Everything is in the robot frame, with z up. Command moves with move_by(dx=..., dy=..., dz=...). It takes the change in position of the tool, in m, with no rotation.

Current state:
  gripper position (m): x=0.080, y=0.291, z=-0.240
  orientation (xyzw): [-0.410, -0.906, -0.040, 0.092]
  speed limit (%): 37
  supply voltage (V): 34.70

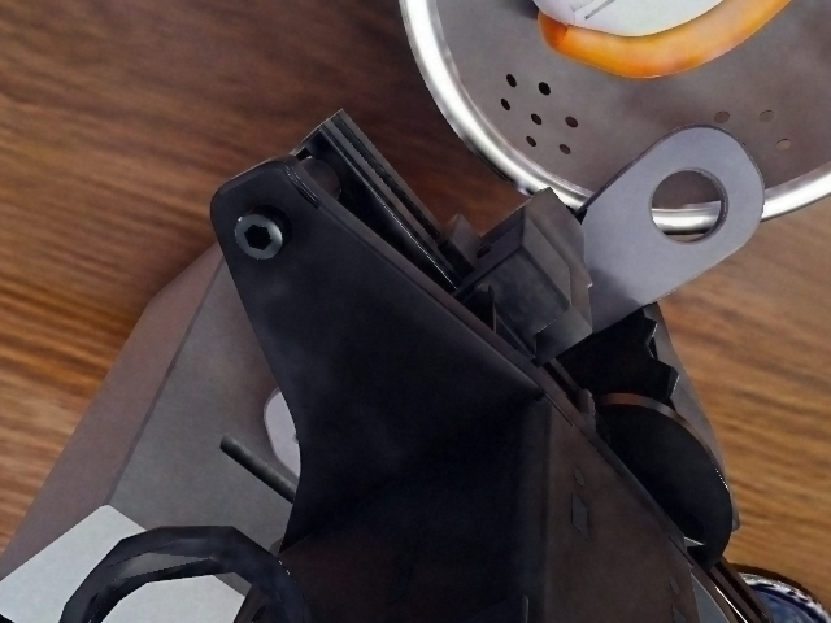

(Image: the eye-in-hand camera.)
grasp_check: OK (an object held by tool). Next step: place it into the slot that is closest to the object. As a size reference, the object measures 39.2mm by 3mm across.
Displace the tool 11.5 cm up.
move_by(dx=0.000, dy=0.000, dz=0.115)
